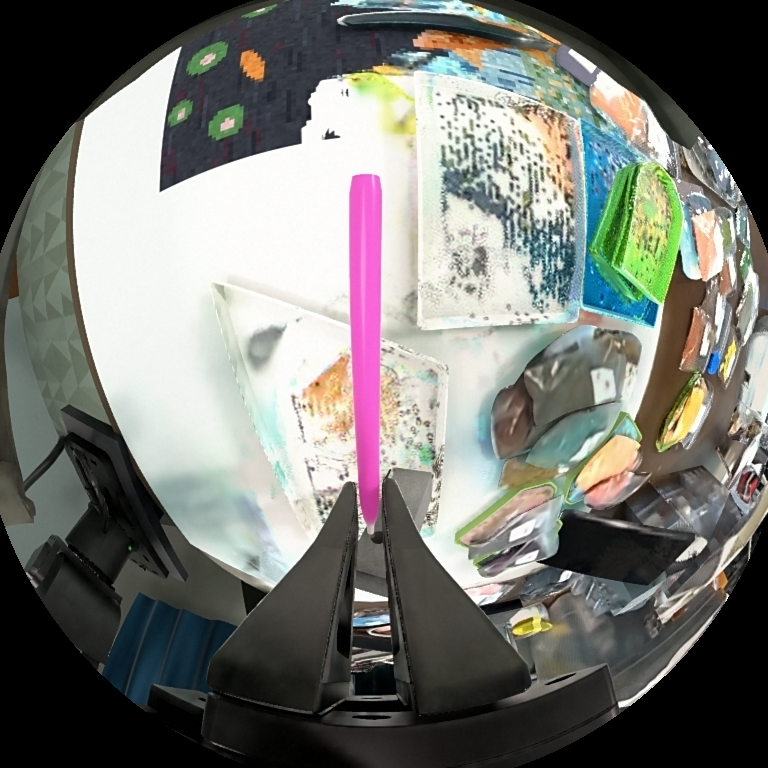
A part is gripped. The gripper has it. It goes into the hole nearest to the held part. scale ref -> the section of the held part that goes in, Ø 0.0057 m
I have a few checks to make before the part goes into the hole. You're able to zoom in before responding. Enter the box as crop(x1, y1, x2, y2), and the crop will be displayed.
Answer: crop(320, 480, 420, 580)
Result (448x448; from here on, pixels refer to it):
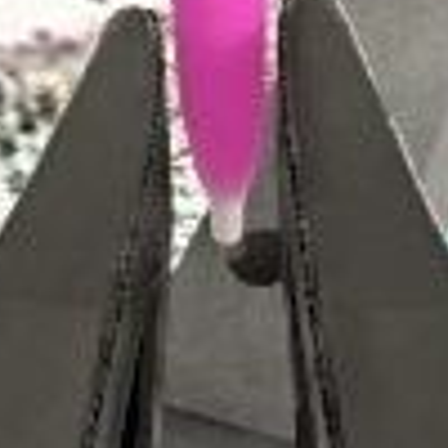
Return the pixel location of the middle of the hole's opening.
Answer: (263, 257)
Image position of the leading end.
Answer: (227, 231)
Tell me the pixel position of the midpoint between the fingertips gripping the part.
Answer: (223, 45)
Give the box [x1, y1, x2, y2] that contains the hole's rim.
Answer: [226, 229, 300, 286]
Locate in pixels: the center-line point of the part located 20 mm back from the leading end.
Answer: (222, 110)
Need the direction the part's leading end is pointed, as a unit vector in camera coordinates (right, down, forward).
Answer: [-0.01, 0.88, 0.48]
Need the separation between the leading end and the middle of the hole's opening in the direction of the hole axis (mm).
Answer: 2.5 mm
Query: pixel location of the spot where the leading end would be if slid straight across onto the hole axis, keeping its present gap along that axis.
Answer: (260, 242)
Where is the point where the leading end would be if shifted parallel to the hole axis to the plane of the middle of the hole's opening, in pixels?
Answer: (230, 246)
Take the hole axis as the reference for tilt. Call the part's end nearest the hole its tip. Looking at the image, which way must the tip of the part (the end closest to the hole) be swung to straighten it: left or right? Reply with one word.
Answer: right
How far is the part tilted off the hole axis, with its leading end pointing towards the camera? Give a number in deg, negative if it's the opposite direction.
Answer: -7
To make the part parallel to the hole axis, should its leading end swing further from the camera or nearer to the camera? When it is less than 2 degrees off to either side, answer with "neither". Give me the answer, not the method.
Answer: nearer
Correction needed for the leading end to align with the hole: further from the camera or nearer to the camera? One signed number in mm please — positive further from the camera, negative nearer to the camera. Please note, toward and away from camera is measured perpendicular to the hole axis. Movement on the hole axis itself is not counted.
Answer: -2.1
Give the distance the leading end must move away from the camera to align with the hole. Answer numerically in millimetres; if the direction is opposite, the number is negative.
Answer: -2.1
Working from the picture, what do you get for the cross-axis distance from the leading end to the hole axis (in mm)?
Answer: 3.5 mm
